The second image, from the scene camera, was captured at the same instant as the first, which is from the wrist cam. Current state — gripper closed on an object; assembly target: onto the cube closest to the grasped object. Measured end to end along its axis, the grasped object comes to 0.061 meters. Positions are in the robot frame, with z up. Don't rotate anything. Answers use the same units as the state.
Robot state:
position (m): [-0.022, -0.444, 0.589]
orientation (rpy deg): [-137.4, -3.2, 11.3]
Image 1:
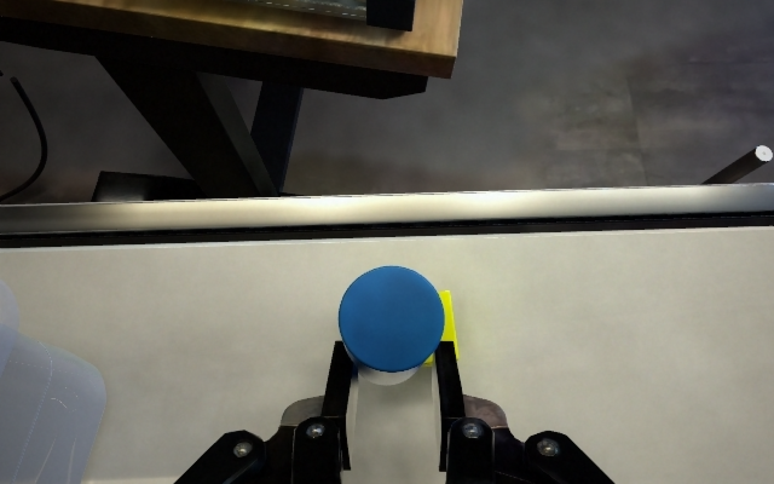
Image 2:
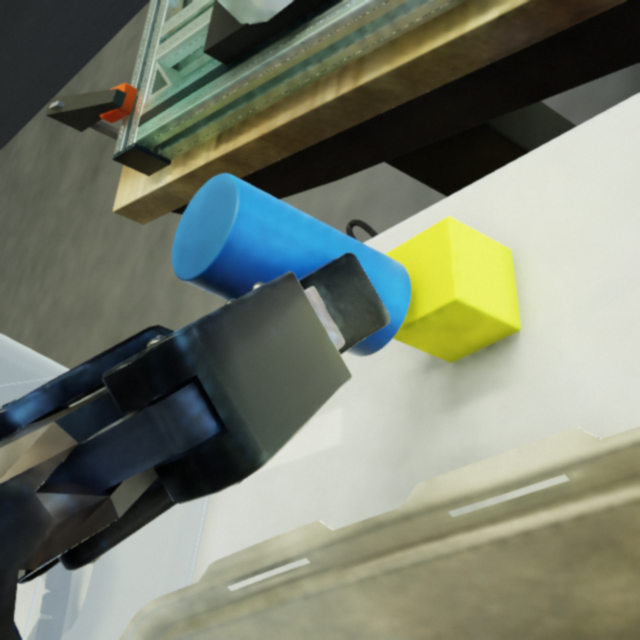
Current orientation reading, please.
[-137.4, -3.2, 11.3]
